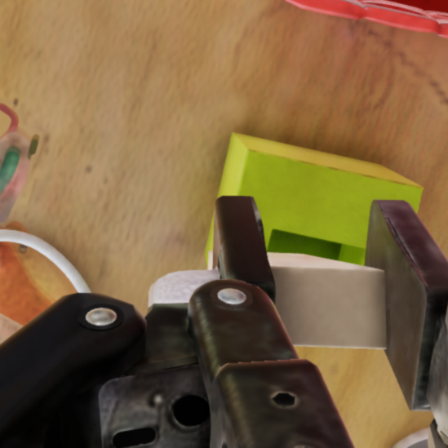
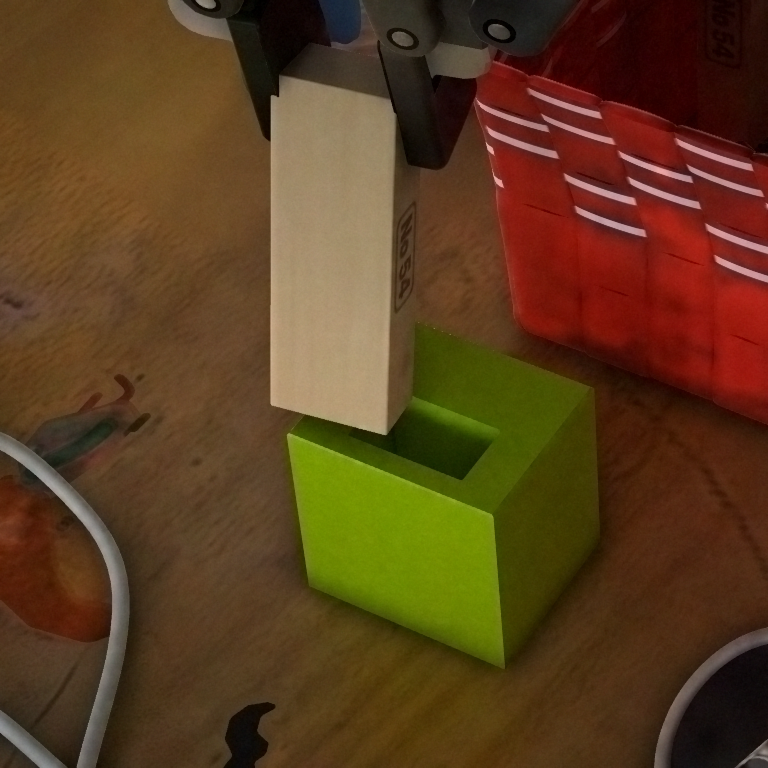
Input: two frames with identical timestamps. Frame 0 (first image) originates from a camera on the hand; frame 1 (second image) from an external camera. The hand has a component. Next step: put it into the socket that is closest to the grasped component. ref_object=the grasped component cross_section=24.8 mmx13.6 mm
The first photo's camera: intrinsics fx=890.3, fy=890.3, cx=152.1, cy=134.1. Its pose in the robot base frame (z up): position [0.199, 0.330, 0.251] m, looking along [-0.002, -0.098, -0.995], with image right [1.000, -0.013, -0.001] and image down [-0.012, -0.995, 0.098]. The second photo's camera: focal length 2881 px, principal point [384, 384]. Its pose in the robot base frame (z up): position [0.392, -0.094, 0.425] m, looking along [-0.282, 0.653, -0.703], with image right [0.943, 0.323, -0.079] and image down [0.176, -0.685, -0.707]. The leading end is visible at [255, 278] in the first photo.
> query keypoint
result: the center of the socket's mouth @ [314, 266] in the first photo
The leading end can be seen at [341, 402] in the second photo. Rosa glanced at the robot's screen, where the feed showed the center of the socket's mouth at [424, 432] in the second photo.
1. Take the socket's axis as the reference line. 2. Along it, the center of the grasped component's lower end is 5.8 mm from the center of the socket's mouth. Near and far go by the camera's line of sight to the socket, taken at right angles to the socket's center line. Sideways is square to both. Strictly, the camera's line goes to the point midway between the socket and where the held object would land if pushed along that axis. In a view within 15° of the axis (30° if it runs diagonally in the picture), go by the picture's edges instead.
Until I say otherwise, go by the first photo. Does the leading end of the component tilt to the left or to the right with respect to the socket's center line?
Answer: Left

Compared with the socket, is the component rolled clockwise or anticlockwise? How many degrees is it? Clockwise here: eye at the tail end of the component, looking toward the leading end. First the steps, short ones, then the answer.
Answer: Across its leading end, its midline runs from [254, 305] to [256, 251]
Matched to the socket, that would run from [249, 304] to [260, 252]
So it's rolled about 10° anticlockwise
Answer: 10° anticlockwise

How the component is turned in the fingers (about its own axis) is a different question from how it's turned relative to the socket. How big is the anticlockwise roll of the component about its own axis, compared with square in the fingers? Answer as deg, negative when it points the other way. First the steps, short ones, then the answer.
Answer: Across its leading end, its midline runs from [254, 305] to [256, 251]
Square in the fingers, that would run from [254, 305] to [255, 251]
So it's rolled about 1° clockwise
Answer: -1

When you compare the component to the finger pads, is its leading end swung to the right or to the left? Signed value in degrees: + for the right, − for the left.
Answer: -2

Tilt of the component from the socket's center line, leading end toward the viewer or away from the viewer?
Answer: Away

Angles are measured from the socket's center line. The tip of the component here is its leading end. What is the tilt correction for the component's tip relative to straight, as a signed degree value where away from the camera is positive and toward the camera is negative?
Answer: -8°

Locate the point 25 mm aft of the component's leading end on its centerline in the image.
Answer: [271, 285]

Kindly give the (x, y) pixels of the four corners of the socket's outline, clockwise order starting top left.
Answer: [272, 228], [369, 249], [355, 304], [259, 283]

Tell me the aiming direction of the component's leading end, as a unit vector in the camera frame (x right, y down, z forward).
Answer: [-0.04, 0.09, 0.99]

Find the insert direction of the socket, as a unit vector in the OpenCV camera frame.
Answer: [0.00, -0.10, 1.00]

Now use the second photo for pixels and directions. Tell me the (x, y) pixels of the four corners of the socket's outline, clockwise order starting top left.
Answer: [387, 386], [501, 430], [461, 480], [347, 435]

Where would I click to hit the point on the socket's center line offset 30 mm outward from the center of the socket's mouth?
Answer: [413, 322]

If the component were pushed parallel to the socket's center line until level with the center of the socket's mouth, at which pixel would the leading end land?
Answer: [344, 423]

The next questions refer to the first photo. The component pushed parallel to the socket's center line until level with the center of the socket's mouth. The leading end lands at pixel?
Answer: [252, 272]
